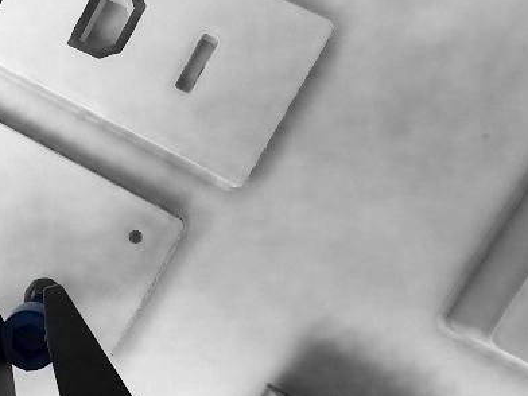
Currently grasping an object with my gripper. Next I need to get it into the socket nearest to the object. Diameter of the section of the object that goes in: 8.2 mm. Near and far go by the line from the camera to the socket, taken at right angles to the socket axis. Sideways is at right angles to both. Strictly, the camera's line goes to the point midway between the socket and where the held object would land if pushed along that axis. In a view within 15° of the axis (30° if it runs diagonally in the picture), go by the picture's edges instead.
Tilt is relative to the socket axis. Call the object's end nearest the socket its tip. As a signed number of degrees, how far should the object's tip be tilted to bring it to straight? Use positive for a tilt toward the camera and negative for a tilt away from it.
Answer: +2°

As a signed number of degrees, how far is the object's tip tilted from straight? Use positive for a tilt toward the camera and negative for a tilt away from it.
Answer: -2°

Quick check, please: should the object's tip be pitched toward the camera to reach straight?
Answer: Yes
